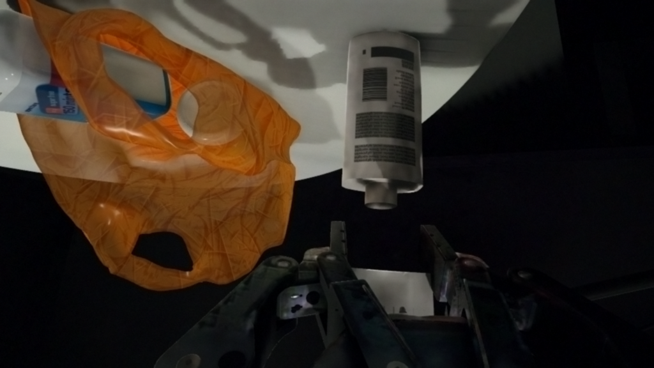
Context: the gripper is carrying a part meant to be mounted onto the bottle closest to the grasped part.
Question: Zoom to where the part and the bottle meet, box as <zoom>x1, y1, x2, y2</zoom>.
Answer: <zoom>280, 160, 460, 340</zoom>
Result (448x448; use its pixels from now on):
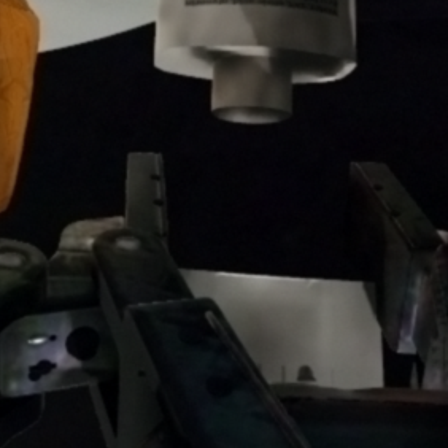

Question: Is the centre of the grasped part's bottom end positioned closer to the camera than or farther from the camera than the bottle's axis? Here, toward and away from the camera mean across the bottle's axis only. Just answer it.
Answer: closer

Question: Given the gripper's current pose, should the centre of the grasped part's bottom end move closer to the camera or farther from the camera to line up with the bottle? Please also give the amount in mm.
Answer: farther, 9.4 mm
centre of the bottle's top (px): (251, 115)
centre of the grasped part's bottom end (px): (259, 274)
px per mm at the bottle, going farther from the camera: 0.9
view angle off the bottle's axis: 78°
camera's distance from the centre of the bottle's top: 17.5 cm
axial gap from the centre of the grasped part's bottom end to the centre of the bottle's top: 34.9 mm
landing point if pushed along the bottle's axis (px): (261, 106)
